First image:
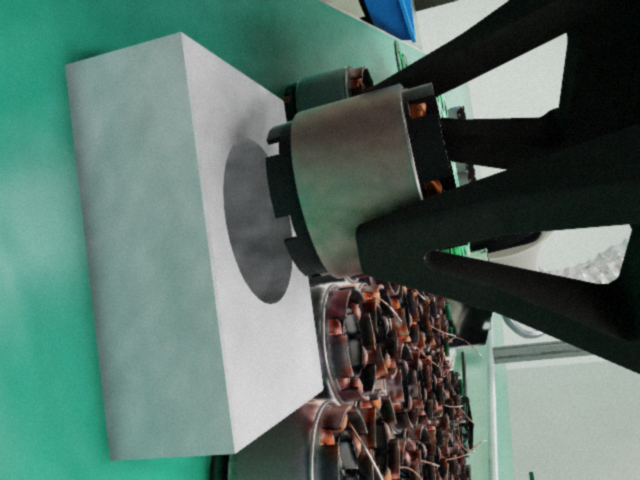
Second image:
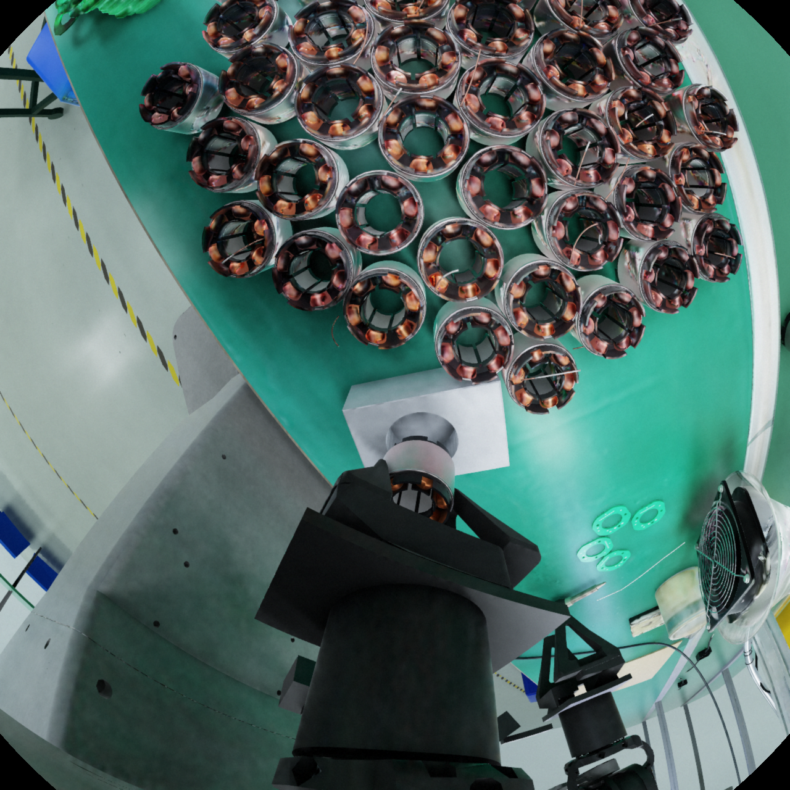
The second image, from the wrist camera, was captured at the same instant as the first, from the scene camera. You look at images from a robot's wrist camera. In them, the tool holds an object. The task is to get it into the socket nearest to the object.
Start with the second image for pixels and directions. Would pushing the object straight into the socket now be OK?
Not yet. Tilt the object's tail end 4 degrees right, pivoting on its leading end. Move the object 1.3 mm right and 6.1 mm to the near side. Then guide it straight in.
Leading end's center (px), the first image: (295, 202)
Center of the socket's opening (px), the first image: (262, 220)
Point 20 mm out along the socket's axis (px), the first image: (330, 208)
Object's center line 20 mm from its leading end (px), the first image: (368, 184)
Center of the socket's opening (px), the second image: (422, 443)
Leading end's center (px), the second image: (419, 462)
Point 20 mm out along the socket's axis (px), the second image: (421, 463)
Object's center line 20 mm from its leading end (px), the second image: (415, 483)
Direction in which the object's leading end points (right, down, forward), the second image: [0.15, -0.46, 0.88]
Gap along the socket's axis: 12.4 mm
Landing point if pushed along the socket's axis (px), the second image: (419, 450)
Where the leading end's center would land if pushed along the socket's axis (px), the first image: (252, 209)
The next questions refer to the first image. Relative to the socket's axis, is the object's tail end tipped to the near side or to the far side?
Far side
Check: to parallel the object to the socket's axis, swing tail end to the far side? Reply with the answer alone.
No
